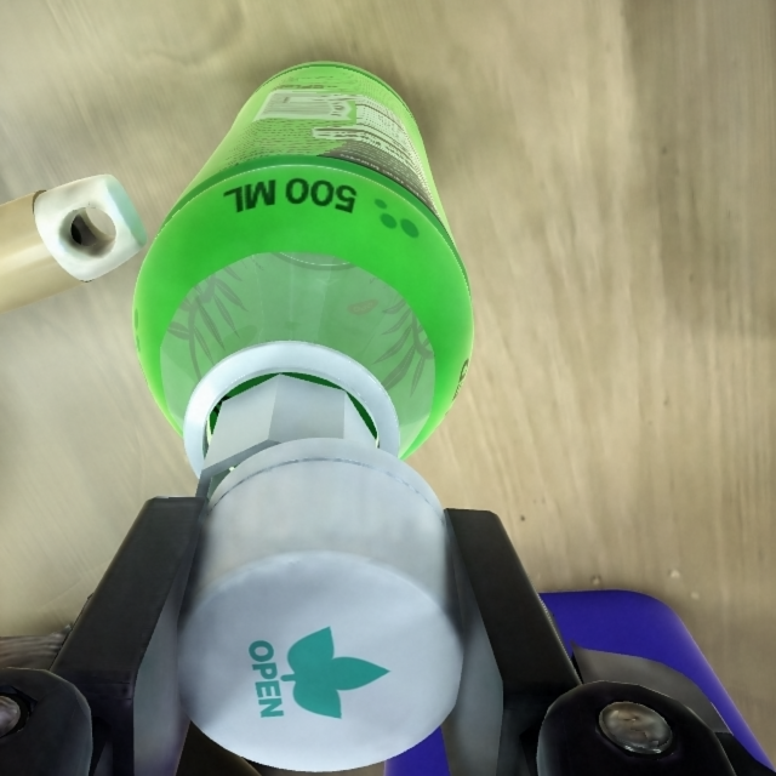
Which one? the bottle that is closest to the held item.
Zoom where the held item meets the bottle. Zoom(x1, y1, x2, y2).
zoom(90, 320, 540, 770)
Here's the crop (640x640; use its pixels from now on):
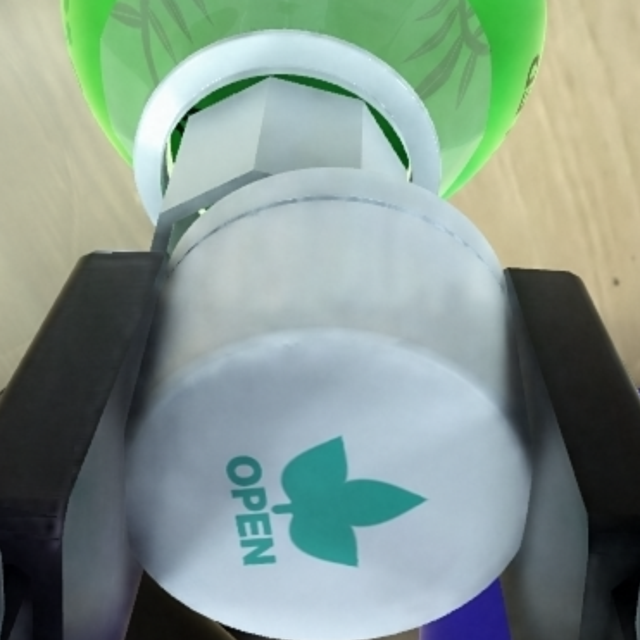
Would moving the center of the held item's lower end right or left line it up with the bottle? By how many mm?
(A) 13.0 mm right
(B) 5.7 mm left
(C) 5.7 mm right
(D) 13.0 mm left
B
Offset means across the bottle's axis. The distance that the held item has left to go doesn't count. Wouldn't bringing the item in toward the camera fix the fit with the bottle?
No
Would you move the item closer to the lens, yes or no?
No
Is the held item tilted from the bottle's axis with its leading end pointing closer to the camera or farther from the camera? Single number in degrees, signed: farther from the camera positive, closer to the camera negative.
1.4
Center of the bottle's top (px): [273, 284]
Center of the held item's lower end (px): [336, 315]
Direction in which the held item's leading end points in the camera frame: [-0.03, -0.46, 0.89]
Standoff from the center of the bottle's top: 6.3 mm
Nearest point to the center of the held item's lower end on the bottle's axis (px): [267, 330]
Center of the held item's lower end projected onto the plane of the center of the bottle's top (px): [338, 270]
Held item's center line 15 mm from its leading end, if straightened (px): [329, 448]
